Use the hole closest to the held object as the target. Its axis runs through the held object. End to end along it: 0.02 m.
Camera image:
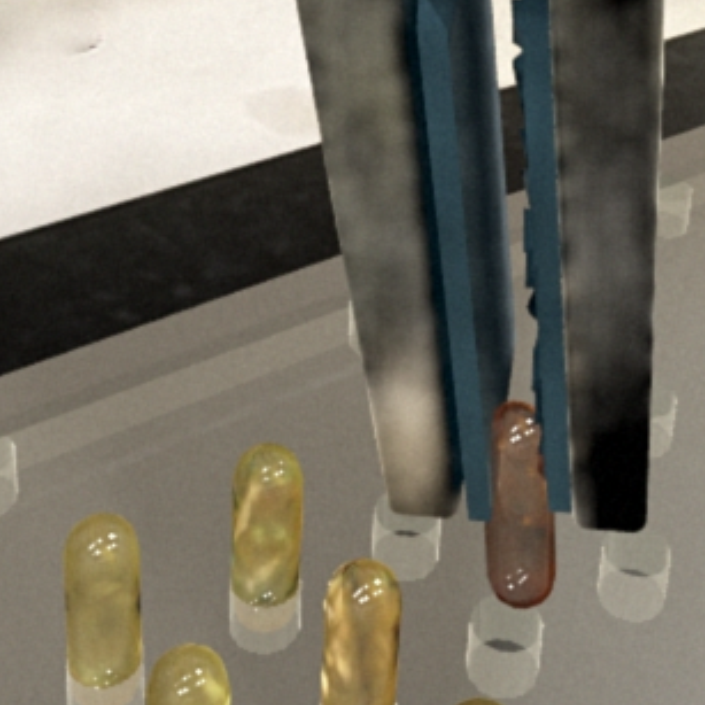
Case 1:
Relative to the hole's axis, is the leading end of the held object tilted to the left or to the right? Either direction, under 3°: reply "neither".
Right

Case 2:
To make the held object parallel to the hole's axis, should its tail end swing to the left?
No

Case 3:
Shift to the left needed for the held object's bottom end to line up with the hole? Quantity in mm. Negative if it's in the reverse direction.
1.2

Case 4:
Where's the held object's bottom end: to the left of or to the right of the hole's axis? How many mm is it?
1.2 mm right

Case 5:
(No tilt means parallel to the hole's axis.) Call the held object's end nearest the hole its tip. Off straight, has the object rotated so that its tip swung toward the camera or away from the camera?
Toward the camera

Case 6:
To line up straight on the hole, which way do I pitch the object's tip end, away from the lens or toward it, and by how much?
Away from the lens, 6°

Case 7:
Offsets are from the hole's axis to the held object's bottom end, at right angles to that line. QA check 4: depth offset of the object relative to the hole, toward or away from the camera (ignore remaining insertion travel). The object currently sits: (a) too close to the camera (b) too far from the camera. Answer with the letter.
b
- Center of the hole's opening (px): (506, 622)
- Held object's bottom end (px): (522, 601)
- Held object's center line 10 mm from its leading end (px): (518, 503)
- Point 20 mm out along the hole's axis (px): (524, 441)
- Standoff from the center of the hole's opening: 1.8 mm
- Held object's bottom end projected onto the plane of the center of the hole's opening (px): (521, 616)
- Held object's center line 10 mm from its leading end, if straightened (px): (532, 512)
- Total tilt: 9°
